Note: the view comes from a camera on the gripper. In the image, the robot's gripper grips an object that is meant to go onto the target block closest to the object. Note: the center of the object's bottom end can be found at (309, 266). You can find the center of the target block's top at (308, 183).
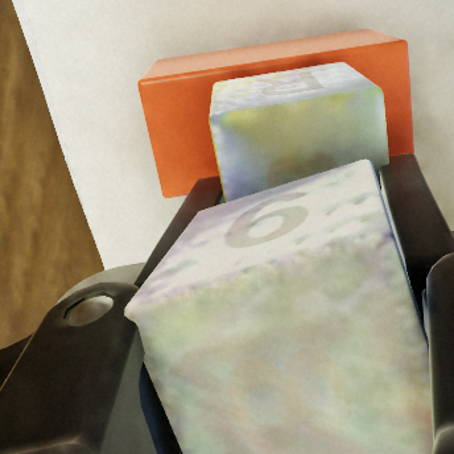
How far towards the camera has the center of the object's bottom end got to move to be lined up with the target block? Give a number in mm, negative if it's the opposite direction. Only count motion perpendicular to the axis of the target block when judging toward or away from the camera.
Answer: 10.5
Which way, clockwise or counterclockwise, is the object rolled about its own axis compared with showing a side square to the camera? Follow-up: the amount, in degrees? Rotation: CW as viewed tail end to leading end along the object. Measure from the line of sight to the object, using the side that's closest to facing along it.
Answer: 23 degrees counterclockwise
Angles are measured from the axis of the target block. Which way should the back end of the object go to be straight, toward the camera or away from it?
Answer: Away from the camera, by 9°.
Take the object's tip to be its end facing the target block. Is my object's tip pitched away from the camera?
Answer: Yes.
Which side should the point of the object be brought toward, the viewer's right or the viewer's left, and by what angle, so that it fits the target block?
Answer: The viewer's left, 10°
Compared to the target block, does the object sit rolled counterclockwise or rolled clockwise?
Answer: Counterclockwise
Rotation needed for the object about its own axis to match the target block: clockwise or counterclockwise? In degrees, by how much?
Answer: 11 degrees clockwise
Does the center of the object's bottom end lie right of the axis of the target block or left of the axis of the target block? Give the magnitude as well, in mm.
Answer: 4.6 mm left
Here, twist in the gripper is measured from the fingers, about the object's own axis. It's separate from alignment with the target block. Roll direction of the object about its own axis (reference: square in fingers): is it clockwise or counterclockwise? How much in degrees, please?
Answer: 10 degrees counterclockwise
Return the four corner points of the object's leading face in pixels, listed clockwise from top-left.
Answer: (195, 208), (369, 155), (423, 323), (255, 365)
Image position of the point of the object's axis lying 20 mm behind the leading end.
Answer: (302, 339)
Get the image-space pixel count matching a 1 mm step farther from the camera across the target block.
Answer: 5.3
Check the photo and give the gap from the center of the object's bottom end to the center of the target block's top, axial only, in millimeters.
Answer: 7.6
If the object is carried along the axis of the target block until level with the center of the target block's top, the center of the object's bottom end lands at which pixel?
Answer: (302, 243)
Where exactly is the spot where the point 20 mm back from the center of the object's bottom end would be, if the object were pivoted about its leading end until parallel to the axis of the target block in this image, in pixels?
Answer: (335, 351)
